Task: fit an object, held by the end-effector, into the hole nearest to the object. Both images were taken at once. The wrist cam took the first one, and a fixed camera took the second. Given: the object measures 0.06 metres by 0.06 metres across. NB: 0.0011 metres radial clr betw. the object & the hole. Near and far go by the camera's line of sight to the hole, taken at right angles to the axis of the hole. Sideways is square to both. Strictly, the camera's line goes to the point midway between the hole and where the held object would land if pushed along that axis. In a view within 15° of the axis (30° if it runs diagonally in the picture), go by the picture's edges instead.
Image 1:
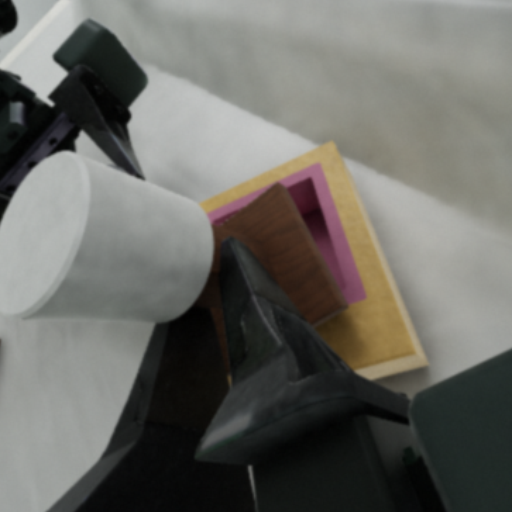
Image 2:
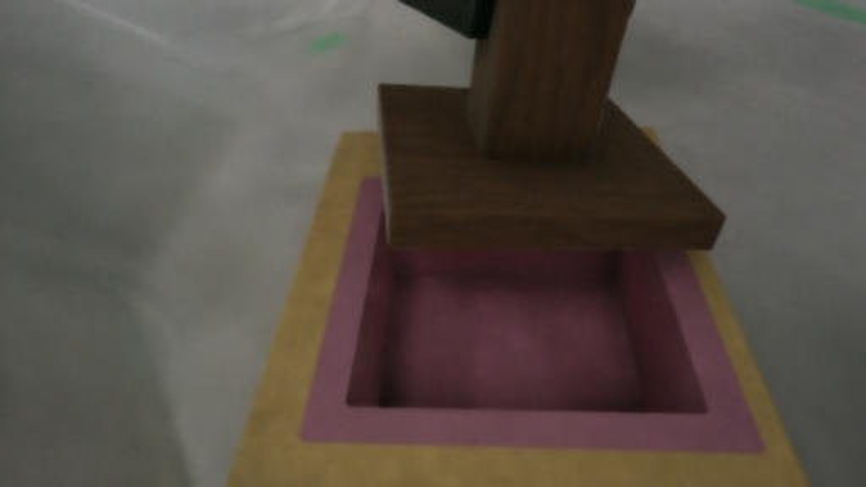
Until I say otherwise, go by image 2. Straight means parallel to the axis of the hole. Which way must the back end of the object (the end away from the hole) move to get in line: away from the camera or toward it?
Toward it
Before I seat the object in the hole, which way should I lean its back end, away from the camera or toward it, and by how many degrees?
Toward the camera, by 9 degrees.
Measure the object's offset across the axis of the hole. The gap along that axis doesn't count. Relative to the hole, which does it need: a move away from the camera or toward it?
toward
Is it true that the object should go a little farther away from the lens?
No
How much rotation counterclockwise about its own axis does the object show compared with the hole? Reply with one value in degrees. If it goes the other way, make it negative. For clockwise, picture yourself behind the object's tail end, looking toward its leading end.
+9
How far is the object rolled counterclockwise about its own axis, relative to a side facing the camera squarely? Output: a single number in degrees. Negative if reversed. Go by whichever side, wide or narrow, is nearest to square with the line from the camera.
+19
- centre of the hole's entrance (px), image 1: [269, 249]
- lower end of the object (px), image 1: [260, 276]
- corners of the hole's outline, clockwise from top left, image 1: [213, 220], [311, 176], [346, 288], [223, 330]
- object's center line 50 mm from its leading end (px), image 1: [177, 259]
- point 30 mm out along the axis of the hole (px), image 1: [238, 225]
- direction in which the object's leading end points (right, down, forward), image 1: [0.55, 0.31, 0.78]
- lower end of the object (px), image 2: [518, 171]
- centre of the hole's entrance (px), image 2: [513, 279]
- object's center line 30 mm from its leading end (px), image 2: [545, 31]
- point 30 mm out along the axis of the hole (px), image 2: [521, 161]
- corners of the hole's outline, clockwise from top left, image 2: [385, 191], [634, 190], [710, 414], [344, 406]
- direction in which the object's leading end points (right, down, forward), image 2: [-0.09, 0.82, 0.57]
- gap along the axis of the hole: 0.014 m
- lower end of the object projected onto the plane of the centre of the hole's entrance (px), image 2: [515, 221]
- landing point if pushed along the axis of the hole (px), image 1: [274, 285]
